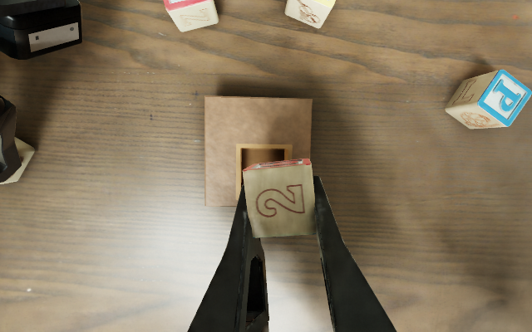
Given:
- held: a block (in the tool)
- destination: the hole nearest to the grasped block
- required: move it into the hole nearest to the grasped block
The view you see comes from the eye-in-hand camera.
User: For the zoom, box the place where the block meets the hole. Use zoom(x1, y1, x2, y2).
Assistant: zoom(220, 100, 370, 250)
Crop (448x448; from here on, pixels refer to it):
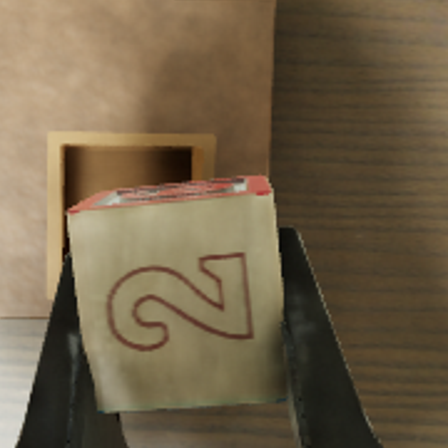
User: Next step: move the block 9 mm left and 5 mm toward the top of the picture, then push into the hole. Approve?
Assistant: No. Tilt the block's tail end 10° right, pivoting on its leading end. Turn it 8° clockwise, as seen from its tail end. Then make that move, and push it straight in.
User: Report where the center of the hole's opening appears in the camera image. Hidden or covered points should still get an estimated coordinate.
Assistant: [130, 217]
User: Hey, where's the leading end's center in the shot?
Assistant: [190, 265]
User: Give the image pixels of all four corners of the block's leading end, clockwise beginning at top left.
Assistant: [101, 190], [263, 174], [279, 340], [120, 352]
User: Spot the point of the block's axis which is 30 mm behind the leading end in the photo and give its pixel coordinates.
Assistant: [177, 306]
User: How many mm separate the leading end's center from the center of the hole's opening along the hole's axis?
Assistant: Can't tell exactly when looking along the axis: roughly 26 to 44 mm. A side view would help.
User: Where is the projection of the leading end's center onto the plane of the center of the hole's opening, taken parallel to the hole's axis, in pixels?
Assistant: [171, 238]
